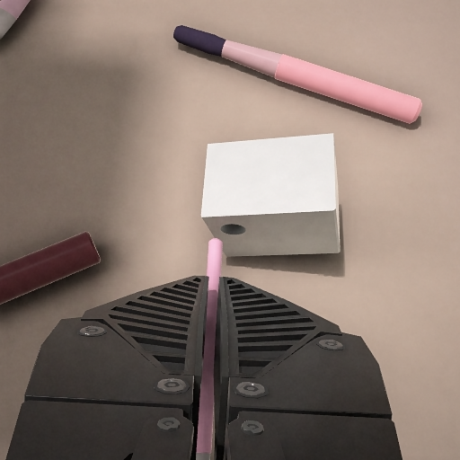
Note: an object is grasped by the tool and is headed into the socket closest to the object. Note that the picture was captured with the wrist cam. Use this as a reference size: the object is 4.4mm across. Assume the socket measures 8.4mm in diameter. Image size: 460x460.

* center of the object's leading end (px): (215, 240)
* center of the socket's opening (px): (233, 229)
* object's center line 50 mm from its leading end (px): (206, 404)
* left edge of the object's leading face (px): (208, 239)
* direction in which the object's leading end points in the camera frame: [0.04, -0.91, 0.42]
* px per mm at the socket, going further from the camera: 1.3
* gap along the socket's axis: 5.2 mm
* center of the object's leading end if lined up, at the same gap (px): (232, 244)
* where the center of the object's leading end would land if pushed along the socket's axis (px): (216, 225)
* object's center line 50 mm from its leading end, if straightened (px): (203, 404)
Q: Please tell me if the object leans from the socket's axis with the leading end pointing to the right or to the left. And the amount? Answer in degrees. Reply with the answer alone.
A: left, 1°
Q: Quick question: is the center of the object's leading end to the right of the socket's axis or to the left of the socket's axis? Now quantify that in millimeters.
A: left, 5.3 mm
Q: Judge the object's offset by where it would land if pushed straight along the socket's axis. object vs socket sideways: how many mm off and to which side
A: 5.3 mm, left
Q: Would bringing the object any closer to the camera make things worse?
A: Yes
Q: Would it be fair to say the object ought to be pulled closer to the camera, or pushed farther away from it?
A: pushed
